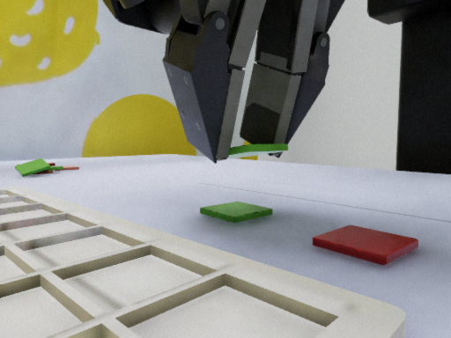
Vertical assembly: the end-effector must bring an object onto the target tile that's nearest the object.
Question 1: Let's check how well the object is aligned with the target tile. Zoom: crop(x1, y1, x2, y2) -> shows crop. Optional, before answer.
crop(180, 90, 350, 260)
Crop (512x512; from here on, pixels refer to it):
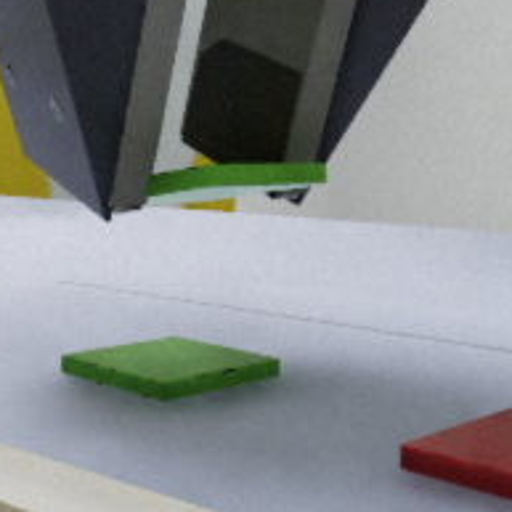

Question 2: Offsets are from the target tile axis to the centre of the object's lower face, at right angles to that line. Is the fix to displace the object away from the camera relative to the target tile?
Yes

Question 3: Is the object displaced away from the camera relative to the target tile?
No

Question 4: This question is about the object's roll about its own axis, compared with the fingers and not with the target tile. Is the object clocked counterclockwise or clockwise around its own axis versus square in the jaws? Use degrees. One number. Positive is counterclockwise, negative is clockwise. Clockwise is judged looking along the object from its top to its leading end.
10

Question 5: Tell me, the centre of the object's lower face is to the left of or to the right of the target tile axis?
right

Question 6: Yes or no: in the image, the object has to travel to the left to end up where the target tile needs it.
Yes

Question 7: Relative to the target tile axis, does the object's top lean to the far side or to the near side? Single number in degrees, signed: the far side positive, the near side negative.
7

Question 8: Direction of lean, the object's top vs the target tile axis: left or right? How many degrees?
left, 6°

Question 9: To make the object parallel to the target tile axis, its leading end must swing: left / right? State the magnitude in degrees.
left, 6°

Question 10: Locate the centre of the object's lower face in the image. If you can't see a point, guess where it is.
x=206, y=195

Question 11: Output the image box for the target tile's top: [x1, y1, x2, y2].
[57, 335, 283, 383]

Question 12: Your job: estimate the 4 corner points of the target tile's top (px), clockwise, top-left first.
x=57, y=354, x=174, y=335, x=283, y=358, x=163, y=383

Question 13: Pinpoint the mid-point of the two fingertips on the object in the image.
x=165, y=162

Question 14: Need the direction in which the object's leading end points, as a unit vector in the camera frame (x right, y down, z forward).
[0.10, 1.00, -0.02]

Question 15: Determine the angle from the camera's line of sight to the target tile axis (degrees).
78°

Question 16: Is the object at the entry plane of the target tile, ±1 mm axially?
no

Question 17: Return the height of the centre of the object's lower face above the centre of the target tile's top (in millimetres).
27 mm

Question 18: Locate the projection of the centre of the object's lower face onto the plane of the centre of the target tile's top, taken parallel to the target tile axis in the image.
x=205, y=374
